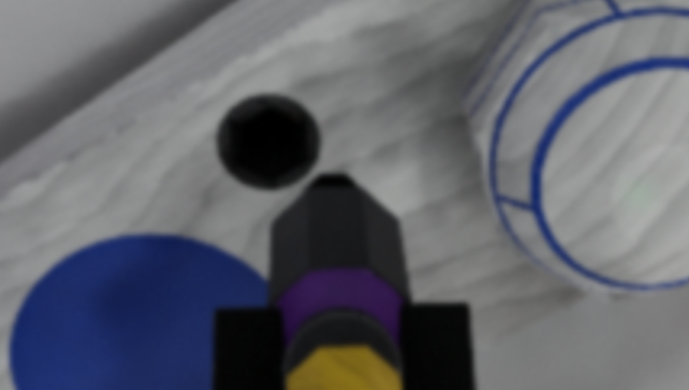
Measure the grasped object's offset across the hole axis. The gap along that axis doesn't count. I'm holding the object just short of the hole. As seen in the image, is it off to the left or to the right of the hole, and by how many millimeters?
To the right, 8.0 mm

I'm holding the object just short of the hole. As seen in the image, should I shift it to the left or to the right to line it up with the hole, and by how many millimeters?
To the left, 8.0 mm

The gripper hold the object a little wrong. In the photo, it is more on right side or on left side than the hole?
Right side

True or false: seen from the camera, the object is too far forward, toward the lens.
True

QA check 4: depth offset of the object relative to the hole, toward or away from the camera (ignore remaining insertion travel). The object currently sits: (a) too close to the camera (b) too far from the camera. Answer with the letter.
a
